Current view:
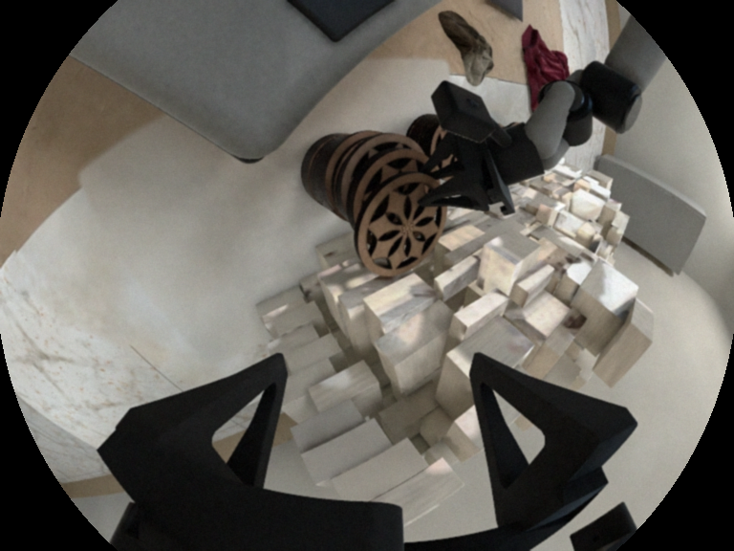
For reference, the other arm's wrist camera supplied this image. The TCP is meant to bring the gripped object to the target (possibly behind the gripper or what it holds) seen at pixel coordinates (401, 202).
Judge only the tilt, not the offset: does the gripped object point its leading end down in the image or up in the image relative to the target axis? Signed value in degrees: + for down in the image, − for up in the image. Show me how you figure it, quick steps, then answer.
Leading end at (402, 225)
10 mm back along its center line: (407, 228)
If it were straight, that would be at (407, 228)
The difference has a component of 0.0 px down in the image
At about 0.83 px/mm, that's 0.0 / 0.83 = 0.0 mm
Its tail end leans asin(0.0 / 10) = 0° that way
=> 0
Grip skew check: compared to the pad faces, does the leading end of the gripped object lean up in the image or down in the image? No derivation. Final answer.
up
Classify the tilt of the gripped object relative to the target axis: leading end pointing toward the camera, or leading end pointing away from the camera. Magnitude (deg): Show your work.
If it were straight, the gripped object would be seen about 45° from end-on
It's seen about 46° from end-on
Its tail end leans 46 - 45 = 1° away from the camera, so its leading end points toward the camera
=> 1° toward
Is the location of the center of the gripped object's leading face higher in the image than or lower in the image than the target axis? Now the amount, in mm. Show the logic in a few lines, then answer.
Leading end at (402, 225), target at (401, 202)
Gap along the axis ≈ 19.3 mm
Pushed straight on, it lands at (393, 219)
Its miss has a component of 18.8 px down in the image
Scale that way ≈ 0.78 px/mm
Offset = 18.8 / 0.78 = 24.1 mm
=> 24.1 mm lower
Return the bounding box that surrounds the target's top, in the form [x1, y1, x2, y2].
[353, 149, 440, 249]
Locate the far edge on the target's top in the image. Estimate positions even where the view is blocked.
(431, 221)
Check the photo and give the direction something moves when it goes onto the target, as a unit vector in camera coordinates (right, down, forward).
[-0.49, -0.52, 0.70]
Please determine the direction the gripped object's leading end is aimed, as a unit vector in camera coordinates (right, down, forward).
[-0.51, -0.53, 0.68]
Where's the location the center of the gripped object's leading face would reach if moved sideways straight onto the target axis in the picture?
(411, 207)
